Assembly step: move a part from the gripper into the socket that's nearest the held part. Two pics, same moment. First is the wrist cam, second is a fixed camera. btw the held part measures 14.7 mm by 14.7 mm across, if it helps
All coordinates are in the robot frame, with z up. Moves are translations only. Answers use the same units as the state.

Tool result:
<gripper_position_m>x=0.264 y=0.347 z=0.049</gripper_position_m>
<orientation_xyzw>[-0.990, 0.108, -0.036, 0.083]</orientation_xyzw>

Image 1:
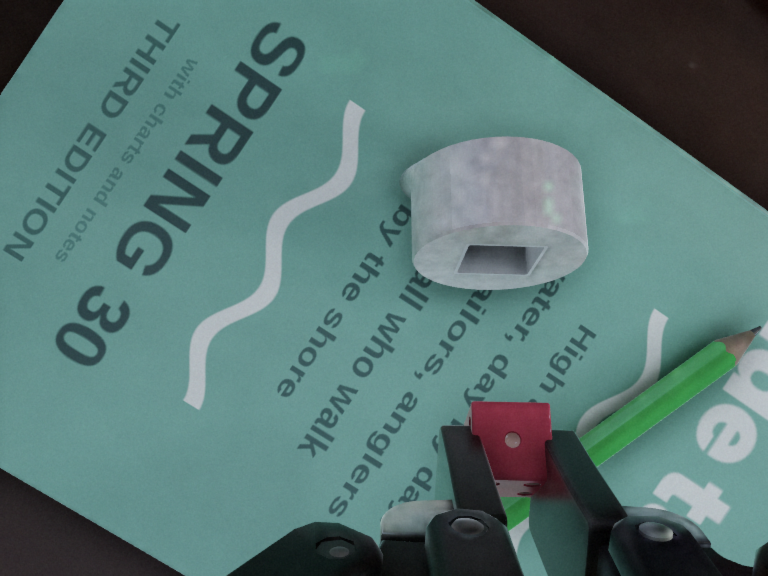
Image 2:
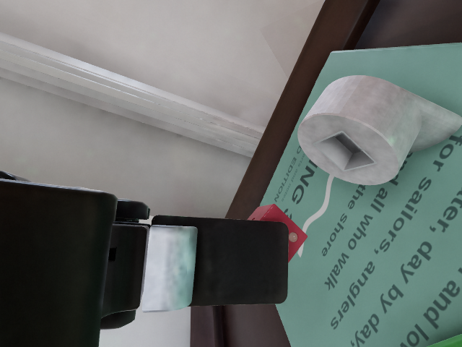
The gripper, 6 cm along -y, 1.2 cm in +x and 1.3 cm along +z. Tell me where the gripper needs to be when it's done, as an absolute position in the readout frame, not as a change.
x=0.276 y=0.287 z=0.062
